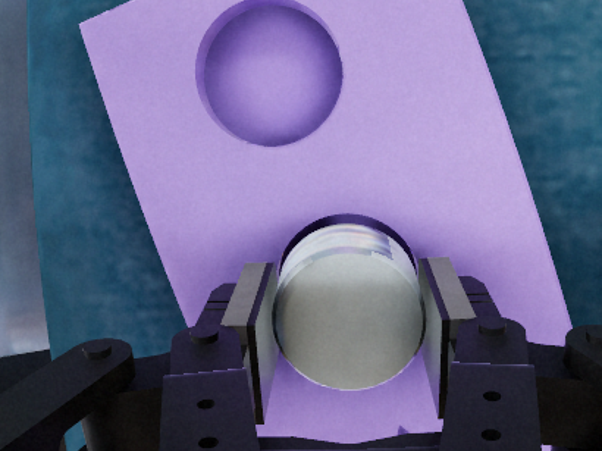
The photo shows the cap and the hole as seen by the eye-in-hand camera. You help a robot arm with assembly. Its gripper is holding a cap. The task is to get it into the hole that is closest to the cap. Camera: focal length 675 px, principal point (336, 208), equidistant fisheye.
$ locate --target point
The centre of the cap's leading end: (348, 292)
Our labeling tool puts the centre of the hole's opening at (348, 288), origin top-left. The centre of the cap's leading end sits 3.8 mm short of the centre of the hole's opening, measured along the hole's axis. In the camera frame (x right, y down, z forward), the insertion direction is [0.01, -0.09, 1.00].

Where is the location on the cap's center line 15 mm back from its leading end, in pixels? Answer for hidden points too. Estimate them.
(349, 318)
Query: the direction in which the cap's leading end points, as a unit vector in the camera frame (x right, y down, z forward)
[0.00, -0.27, 0.96]
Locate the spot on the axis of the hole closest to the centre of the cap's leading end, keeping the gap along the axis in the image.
(348, 292)
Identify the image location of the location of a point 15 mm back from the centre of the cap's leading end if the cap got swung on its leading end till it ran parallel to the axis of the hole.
(349, 306)
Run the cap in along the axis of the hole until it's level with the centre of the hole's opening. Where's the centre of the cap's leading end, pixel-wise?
(348, 289)
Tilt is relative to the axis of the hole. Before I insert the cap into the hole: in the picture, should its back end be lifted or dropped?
Lifted
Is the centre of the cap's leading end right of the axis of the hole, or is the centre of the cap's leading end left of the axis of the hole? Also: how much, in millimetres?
Left, 0.1 mm
